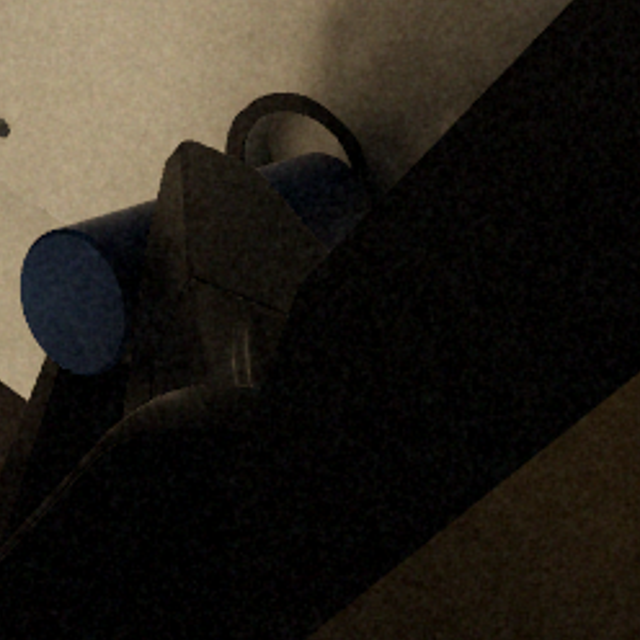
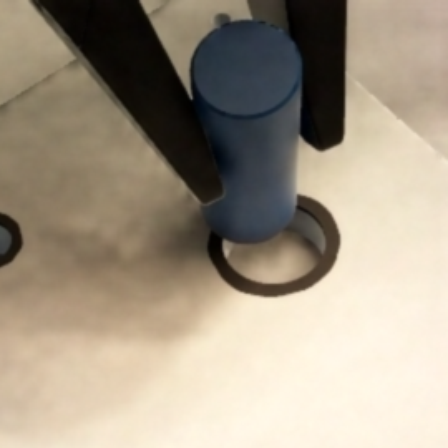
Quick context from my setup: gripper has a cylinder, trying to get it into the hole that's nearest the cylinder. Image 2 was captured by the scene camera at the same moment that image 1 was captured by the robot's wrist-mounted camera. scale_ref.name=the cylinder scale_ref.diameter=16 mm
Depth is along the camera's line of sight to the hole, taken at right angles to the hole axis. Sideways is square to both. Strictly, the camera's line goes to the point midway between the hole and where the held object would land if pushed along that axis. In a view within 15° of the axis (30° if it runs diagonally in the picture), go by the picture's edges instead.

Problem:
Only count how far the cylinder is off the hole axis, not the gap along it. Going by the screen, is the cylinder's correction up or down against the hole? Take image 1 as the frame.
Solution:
The correction is up on the screen.

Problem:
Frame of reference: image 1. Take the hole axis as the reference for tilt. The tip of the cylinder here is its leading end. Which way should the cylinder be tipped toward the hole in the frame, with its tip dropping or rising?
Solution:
rising

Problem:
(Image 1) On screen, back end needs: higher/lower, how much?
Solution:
Lower, 14°

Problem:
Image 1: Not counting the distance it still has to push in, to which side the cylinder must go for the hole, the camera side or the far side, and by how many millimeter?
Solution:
To the far side, 2.0 mm.
